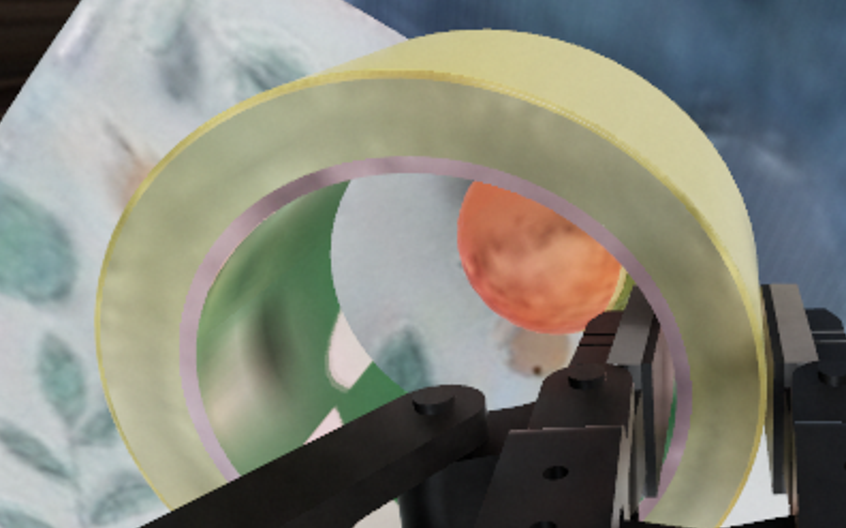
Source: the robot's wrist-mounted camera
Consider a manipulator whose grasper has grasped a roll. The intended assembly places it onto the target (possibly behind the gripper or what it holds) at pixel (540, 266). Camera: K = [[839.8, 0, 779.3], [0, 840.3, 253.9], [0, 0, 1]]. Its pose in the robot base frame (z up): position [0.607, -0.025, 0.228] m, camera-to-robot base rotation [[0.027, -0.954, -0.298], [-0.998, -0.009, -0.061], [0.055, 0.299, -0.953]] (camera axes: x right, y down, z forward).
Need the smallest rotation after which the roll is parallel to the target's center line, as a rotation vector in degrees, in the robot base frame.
[0, 4, 0]

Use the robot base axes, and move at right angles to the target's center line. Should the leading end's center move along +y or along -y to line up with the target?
-y

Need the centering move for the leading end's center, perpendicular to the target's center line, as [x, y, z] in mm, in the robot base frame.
[0.0, -3.5, 0.0]

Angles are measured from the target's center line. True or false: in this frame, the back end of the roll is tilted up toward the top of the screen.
False

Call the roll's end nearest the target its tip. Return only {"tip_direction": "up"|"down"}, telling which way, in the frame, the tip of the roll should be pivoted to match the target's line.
{"tip_direction": "down"}

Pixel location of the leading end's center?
(513, 280)

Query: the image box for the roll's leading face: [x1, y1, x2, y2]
[255, 29, 757, 484]

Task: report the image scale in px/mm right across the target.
4.5

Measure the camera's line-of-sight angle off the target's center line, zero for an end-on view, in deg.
22 degrees

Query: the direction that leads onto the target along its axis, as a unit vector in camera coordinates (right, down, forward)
[-0.06, -0.30, 0.95]

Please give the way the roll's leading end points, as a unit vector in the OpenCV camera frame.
[-0.06, -0.37, 0.93]

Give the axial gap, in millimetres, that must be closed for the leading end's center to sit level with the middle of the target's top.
9.5 mm

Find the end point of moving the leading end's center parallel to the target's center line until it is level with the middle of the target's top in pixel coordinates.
(524, 266)
